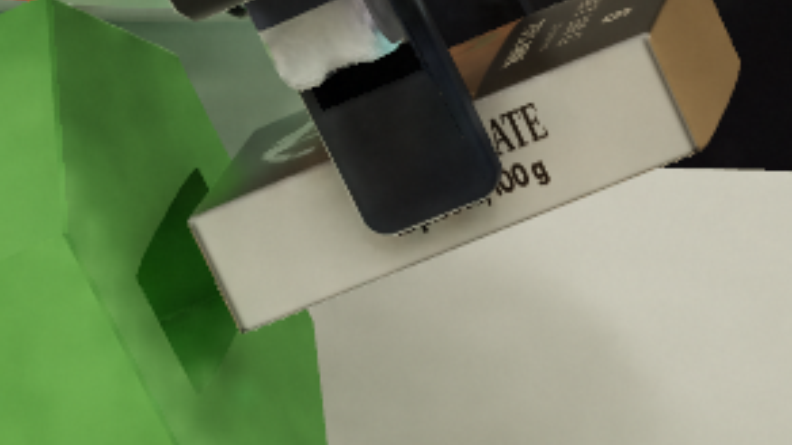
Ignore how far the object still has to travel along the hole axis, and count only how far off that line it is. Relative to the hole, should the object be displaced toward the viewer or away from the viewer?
Away from the viewer
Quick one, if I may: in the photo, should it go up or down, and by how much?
Down, 3.5 mm
